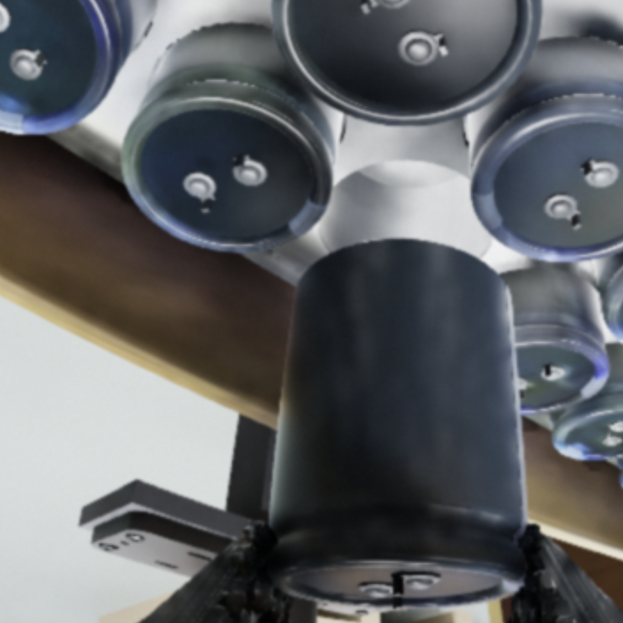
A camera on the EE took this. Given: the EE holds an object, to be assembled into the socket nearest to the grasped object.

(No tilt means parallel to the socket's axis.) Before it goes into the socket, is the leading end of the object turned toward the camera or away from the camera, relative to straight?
toward

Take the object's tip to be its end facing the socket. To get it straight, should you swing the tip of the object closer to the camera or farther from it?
farther

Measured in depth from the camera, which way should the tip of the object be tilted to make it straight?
Away from the camera

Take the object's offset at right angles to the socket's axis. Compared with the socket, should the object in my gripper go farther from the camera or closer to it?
It should go farther from the camera.

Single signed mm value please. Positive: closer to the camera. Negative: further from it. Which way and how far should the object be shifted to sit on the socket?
-14.2

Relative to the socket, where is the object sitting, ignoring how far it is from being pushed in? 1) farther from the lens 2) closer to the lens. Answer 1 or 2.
2
